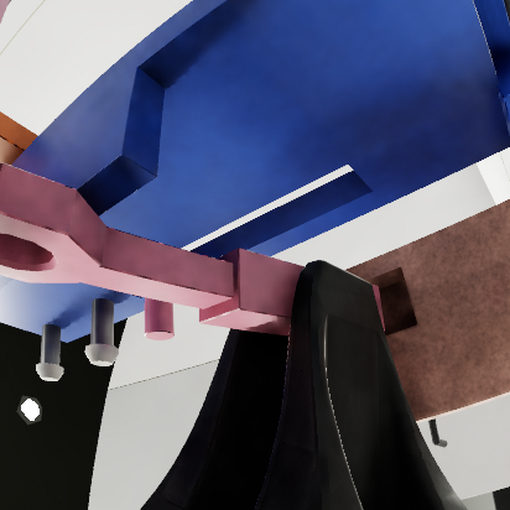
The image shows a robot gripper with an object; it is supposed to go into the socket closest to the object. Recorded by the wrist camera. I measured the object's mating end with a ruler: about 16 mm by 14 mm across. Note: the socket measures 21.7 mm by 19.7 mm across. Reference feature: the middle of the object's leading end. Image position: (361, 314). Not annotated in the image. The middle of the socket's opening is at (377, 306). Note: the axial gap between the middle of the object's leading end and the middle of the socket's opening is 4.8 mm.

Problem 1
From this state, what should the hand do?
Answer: Tilt the object's tail end 10 deg up in the image and 10 deg closer to the camera, pivoting on its leading end. Roll it 7 deg counterclockwise, as seen from its tail end. Shift the object 4.4 mm up in the image. Then slide it straight in.
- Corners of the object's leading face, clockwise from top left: (338, 299), (379, 285), (385, 330), (343, 341)
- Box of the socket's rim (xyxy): [341, 266, 417, 346]
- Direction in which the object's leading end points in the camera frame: [0.67, 0.30, 0.68]
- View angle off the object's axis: 38 deg
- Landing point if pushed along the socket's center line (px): (367, 317)
